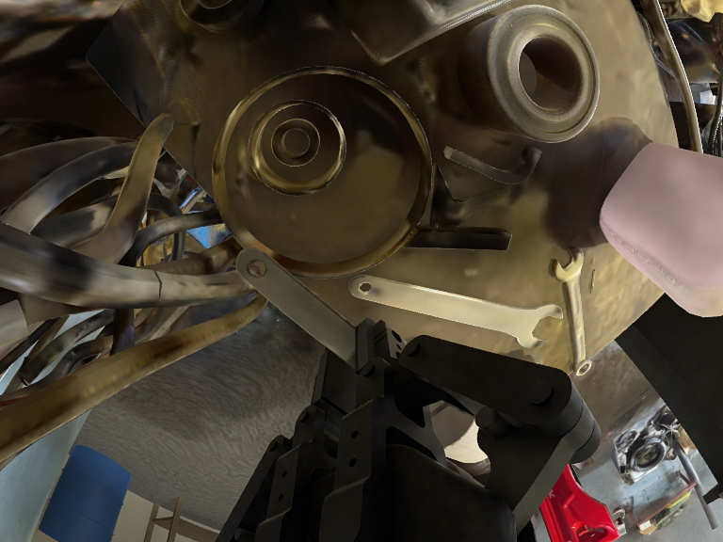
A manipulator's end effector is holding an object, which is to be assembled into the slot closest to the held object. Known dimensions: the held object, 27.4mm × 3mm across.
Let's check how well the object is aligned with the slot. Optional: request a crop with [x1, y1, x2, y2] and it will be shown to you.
[250, 260, 500, 510]
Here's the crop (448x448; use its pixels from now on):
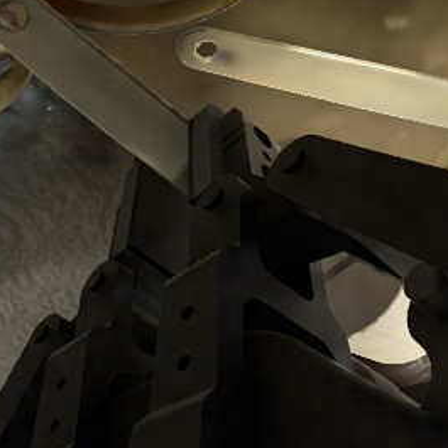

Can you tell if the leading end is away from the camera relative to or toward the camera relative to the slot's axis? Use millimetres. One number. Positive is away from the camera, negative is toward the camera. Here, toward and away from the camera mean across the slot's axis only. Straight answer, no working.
-4

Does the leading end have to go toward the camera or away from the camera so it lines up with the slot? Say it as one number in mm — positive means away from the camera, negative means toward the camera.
+4

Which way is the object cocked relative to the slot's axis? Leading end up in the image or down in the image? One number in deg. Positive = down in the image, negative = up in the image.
+5.3

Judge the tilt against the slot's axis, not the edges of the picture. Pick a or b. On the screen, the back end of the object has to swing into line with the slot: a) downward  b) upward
a

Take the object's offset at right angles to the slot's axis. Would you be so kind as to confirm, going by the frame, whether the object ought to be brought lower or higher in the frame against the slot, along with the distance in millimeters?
Higher, 2 mm

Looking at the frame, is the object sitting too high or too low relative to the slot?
Too low
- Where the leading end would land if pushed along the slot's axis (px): [348, 274]
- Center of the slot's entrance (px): [343, 264]
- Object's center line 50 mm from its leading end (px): [232, 192]
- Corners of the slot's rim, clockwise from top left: [310, 282], [374, 236], [378, 245], [313, 291]

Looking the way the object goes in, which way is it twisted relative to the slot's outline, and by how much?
Counterclockwise, 8.9°

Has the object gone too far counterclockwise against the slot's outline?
Yes
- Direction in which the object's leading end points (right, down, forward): [0.69, 0.64, 0.34]
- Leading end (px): [335, 267]

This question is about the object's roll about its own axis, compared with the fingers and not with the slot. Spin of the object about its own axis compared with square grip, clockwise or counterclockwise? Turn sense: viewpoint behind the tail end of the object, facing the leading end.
Counterclockwise
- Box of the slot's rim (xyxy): [310, 236, 378, 291]
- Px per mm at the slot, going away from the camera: 2.1
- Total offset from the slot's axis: 5 mm
